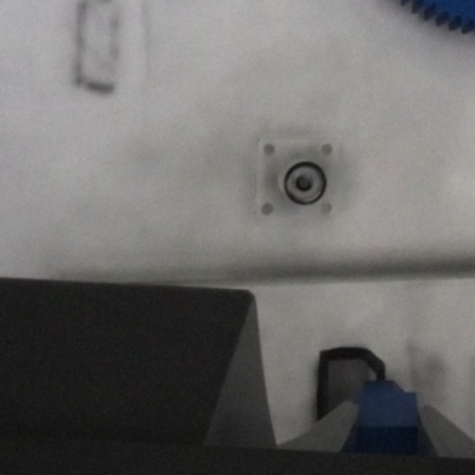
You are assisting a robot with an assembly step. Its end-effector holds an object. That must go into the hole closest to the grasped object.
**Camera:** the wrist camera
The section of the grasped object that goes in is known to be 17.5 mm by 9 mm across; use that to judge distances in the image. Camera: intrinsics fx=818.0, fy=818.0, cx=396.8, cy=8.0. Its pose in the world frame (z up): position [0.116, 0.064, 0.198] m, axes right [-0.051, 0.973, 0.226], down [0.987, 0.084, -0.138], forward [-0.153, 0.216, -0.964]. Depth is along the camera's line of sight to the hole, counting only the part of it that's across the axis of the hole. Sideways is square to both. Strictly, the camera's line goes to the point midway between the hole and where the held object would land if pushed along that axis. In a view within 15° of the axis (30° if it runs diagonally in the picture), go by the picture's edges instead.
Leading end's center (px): (386, 425)
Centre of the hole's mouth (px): (352, 407)
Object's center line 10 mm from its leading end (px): (386, 448)
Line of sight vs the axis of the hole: 20.4°
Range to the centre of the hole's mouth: 18.3 cm
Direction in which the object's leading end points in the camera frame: [0.00, 0.07, 1.00]
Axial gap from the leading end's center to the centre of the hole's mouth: 2.5 mm
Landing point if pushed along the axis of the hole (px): (383, 421)
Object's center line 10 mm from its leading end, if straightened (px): (397, 444)

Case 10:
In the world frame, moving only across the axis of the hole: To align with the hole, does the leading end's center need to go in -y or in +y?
-y

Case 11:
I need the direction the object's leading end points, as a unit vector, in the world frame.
[-0.08, 0.22, -0.97]

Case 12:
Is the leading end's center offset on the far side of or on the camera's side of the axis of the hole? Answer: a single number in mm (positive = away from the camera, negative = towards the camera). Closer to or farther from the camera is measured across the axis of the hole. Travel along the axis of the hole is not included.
+5.9

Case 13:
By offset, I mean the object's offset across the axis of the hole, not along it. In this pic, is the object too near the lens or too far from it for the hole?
Too far

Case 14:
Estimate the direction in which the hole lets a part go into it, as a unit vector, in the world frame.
[0.00, 0.00, -1.00]

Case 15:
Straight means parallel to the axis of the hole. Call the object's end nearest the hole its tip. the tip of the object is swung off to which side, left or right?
right

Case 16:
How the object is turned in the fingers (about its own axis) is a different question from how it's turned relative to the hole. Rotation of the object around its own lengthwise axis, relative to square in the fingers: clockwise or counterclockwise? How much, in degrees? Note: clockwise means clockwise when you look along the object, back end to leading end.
Counterclockwise, 3.4°

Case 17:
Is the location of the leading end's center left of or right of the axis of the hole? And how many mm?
Right, 4.1 mm
